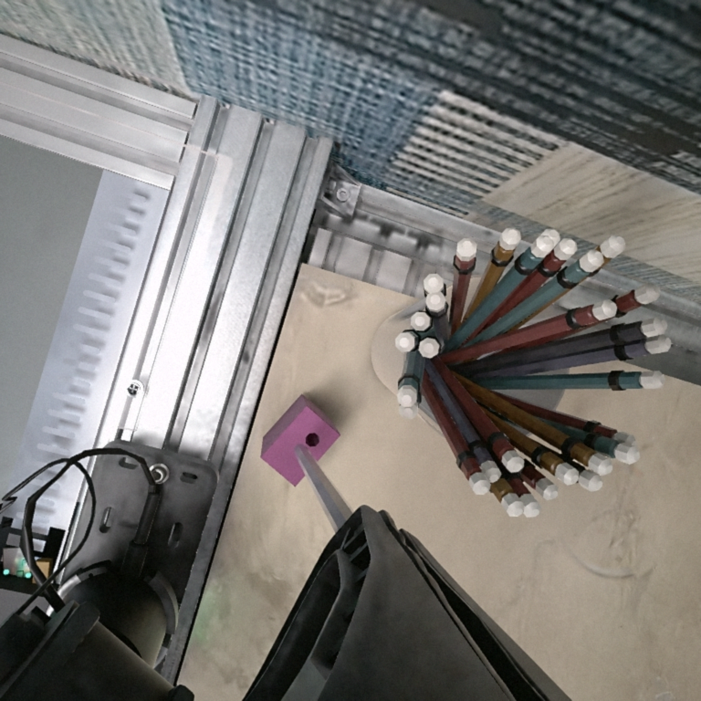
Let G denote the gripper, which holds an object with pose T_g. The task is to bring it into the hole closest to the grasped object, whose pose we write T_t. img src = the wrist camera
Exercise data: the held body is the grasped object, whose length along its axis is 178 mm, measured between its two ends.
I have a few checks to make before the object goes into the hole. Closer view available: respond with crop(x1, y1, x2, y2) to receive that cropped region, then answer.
crop(240, 390, 340, 490)
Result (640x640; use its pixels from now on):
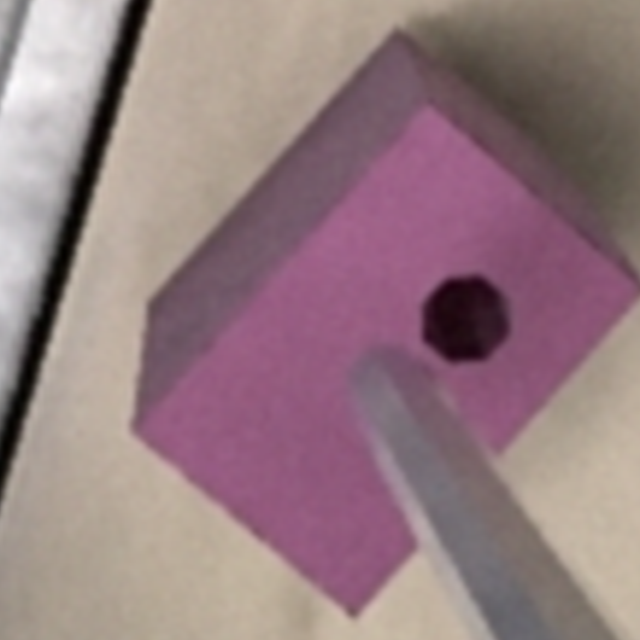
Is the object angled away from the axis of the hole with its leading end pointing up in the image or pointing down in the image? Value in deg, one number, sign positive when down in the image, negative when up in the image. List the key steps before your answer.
Leading end at [387, 384]
50 mm back along its center line: [453, 490]
If it were straight, that would be at [421, 554]
The difference has a component of 61.7 px up in the image
At about 14.9 px/mm, that's 61.7 / 14.9 = 4.1 mm
Its tail end leans asin(4.1 / 50) = 5° that way, so its leading end points down in the image
=> 5
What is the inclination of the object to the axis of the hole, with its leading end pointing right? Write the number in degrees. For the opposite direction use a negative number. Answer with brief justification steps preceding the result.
Leading end at [387, 384]
50 mm back along its center line: [453, 490]
If it were straight, that would be at [421, 554]
The difference has a component of 32.2 px right
At about 15.19 px/mm, that's 32.2 / 15.19 = 2.1 mm
Its tail end leans asin(2.1 / 50) = 2° that way, so its leading end points left
=> -2
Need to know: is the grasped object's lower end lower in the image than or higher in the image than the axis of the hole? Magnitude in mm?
Lower, 1.2 mm
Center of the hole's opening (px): [465, 319]
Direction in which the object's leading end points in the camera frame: [-0.19, 0.05, 0.98]
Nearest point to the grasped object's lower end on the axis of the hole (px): [482, 367]
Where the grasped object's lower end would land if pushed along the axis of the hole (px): [376, 335]
